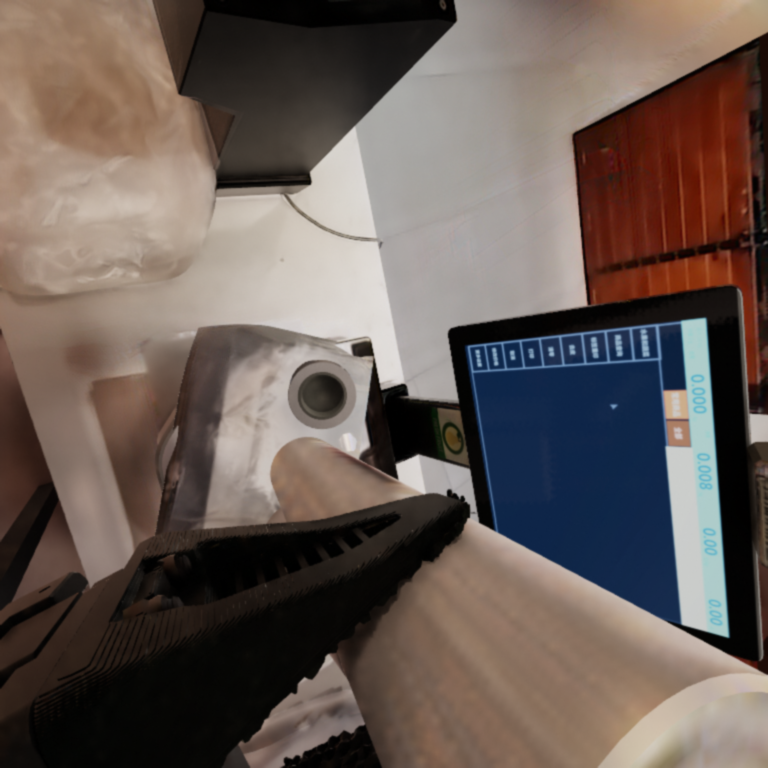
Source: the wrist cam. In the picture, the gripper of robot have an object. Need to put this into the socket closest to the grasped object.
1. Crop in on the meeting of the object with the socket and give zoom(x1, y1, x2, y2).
zoom(140, 300, 440, 600)
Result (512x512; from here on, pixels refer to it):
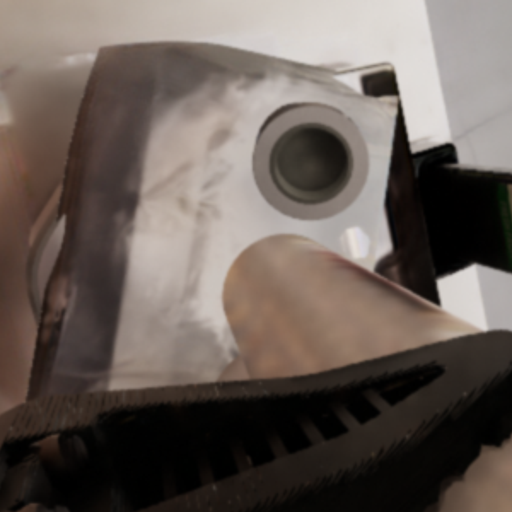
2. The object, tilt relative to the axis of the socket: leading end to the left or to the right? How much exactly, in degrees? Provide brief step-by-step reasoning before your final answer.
Leading end at (282, 291)
50 mm back along its center line: (302, 313)
If it were straight, that would be at (277, 334)
The difference has a component of 25.1 px to the right
At about 2.63 px/mm, that's 25.1 / 2.63 = 9.5 mm
Its tail end leans asin(9.5 / 50) = 11° that way, so its leading end points to the left
So: 11° left
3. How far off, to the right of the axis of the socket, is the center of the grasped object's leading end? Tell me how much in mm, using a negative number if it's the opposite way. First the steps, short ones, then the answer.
Leading end at (282, 291), socket at (311, 163)
Gap along the axis ≈ 228.9 mm
Pushed straight in, it lands at (293, 193)
Its miss has a component of 18.2 px to the left
Scale that way ≈ 1.33 px/mm
Offset = 18.2 / 1.33 = 13.7 mm
So: -13.7
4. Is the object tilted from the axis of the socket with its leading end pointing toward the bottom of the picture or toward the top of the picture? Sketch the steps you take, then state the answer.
Leading end at (282, 291)
50 mm back along its center line: (302, 313)
If it were straight, that would be at (277, 334)
The difference has a component of 18.0 px toward the top of the picture
At about 2.49 px/mm, that's 18.0 / 2.49 = 7.2 mm
Its tail end leans asin(7.2 / 50) = 8° that way, so its leading end points toward the bottom of the picture
So: Down
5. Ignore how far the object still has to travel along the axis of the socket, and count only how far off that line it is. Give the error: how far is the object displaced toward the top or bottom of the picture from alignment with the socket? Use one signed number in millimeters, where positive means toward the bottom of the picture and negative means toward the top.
+22.4 mm
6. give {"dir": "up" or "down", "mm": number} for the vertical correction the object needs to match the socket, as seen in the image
{"dir": "up", "mm": 22.4}
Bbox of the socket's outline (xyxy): [274, 127, 348, 199]
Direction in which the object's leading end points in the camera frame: [-0.33, 0.02, 0.94]
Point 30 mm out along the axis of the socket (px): (311, 170)
